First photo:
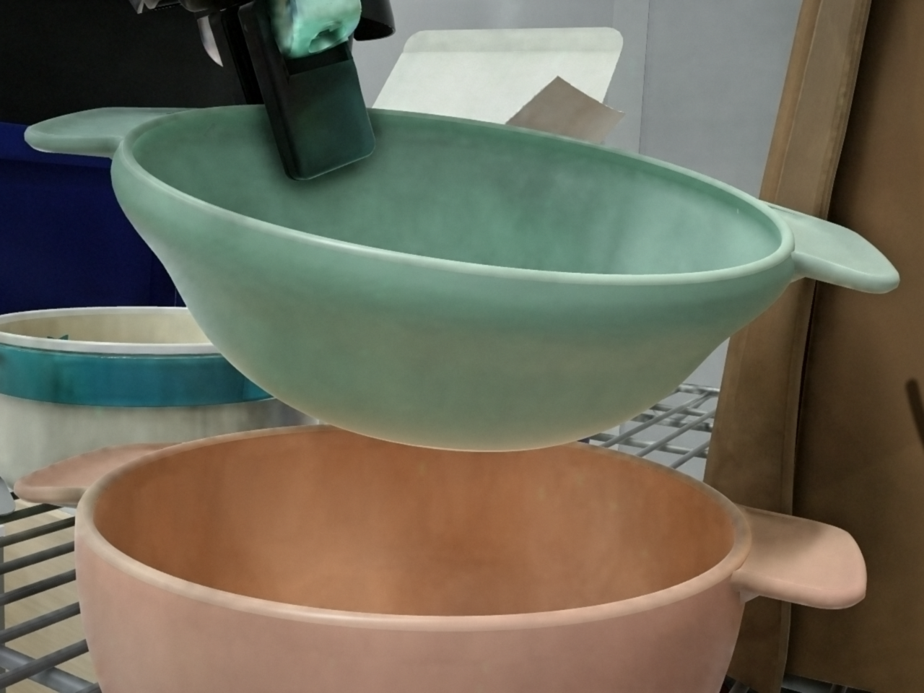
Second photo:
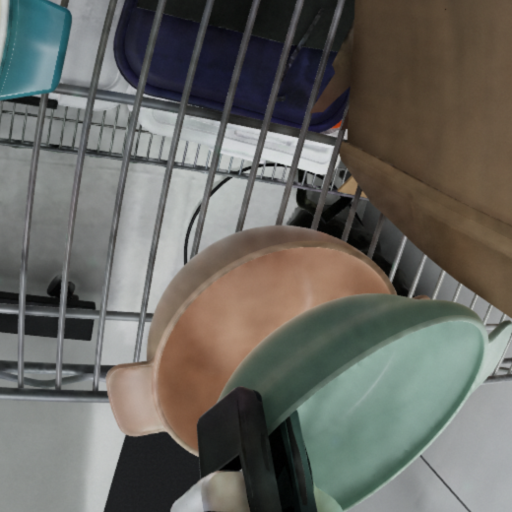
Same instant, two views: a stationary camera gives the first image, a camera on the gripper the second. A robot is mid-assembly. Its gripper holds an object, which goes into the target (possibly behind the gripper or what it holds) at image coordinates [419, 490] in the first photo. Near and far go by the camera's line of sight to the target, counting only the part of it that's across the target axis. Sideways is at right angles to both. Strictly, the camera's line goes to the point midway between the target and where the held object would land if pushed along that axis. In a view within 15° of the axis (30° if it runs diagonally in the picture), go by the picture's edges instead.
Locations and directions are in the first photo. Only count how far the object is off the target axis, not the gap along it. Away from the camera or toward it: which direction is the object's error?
Away from the camera.

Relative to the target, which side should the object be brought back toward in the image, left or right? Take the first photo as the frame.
Left

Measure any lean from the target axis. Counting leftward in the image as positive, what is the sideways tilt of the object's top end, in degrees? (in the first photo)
-5°

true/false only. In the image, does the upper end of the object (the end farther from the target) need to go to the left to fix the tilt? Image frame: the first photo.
true

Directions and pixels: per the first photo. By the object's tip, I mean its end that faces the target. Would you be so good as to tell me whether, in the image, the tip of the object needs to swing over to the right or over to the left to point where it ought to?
It needs to swing 5° over to the right.

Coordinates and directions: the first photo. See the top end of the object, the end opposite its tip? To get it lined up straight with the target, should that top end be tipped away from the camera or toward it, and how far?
Away from the camera, 15 degrees.

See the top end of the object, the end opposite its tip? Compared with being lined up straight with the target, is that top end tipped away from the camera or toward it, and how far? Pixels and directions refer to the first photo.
Toward the camera, 15 degrees.
